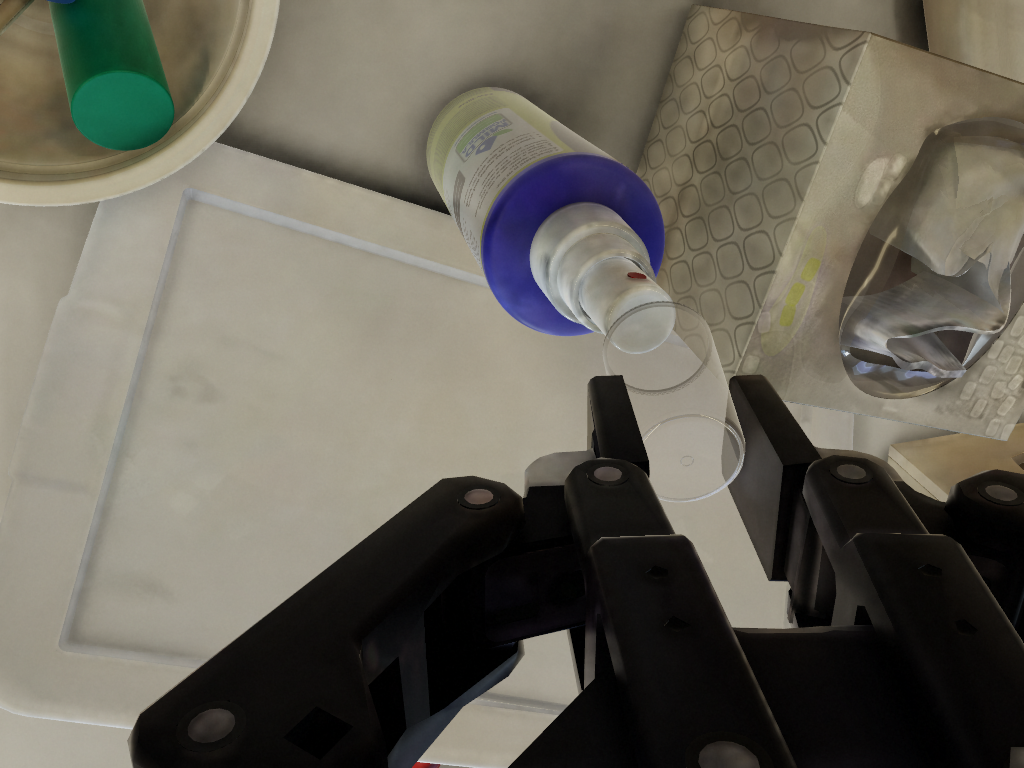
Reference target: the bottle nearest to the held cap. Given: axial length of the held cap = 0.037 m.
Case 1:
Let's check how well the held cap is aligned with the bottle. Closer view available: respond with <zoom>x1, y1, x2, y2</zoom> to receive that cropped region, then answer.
<zoom>530, 190, 840, 500</zoom>
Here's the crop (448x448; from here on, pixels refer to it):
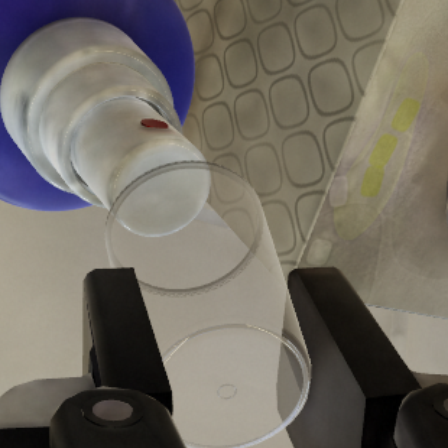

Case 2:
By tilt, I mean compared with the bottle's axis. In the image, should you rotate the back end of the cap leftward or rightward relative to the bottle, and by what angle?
Rightward, 11°

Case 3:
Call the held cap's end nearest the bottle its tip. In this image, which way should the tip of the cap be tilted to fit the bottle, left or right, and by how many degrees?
Left, 11 degrees
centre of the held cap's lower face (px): [183, 229]
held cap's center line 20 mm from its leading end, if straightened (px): [236, 288]
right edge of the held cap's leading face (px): [262, 231]
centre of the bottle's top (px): [161, 190]

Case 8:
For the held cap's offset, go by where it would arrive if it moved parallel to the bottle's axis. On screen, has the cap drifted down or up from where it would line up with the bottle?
Down
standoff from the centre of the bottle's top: 8.2 mm
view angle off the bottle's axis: 29°

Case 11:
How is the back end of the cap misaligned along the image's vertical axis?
Tilted down
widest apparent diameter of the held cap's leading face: 160 px
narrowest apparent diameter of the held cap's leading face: 131 px
